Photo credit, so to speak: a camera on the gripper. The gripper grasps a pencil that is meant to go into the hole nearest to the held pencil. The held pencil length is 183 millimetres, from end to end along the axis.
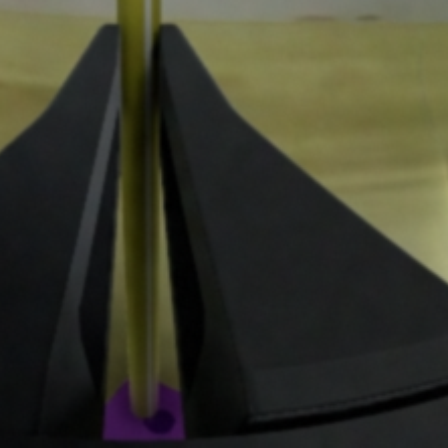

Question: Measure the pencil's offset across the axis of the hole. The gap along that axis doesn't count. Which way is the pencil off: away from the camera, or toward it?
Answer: away
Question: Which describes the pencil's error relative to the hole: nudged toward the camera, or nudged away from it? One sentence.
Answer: It's nudged away from the camera.
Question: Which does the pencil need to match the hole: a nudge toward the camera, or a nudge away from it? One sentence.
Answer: It needs a nudge toward the camera.
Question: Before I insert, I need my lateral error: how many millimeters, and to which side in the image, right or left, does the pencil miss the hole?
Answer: 4.2 mm, left
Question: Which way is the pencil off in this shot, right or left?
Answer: It's off to the left.
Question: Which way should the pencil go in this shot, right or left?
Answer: It should go right.
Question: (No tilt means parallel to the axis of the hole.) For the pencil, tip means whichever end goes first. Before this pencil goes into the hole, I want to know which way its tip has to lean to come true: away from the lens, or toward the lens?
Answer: Away from the lens
